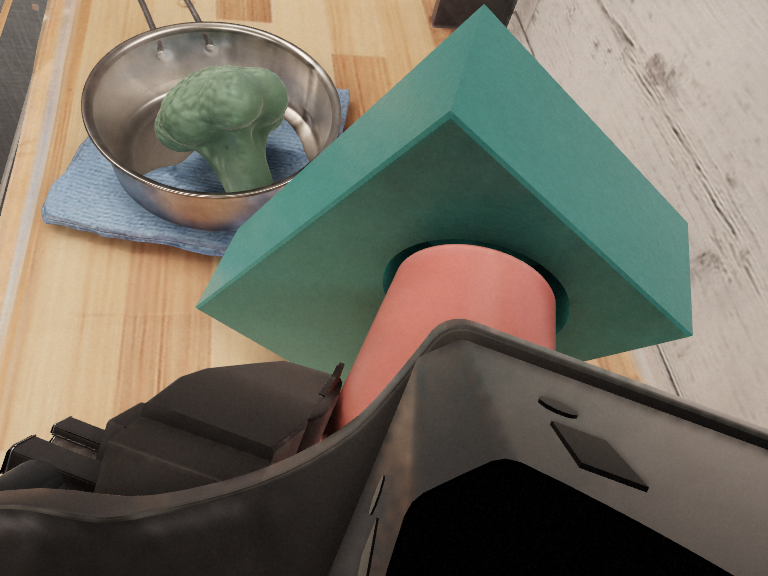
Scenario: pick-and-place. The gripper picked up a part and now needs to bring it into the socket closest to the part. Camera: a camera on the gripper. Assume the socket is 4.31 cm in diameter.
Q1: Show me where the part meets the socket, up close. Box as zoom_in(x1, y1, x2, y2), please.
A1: zoom_in(330, 40, 710, 420)
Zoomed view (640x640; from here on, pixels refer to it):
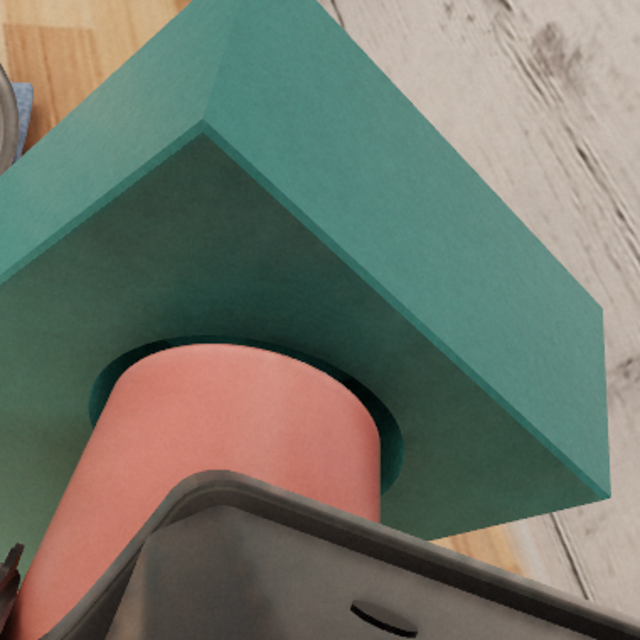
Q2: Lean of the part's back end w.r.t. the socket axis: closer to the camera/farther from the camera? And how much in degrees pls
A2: 0 degrees
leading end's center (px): [240, 429]
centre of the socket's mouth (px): [239, 439]
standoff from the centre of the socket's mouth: 0.007 m
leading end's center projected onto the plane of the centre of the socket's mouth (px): [251, 382]
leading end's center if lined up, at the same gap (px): [229, 484]
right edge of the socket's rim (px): [399, 474]
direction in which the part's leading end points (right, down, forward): [0.27, -0.80, 0.54]
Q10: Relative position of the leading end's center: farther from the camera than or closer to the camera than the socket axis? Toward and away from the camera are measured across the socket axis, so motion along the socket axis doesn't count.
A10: closer
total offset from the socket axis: 0.013 m
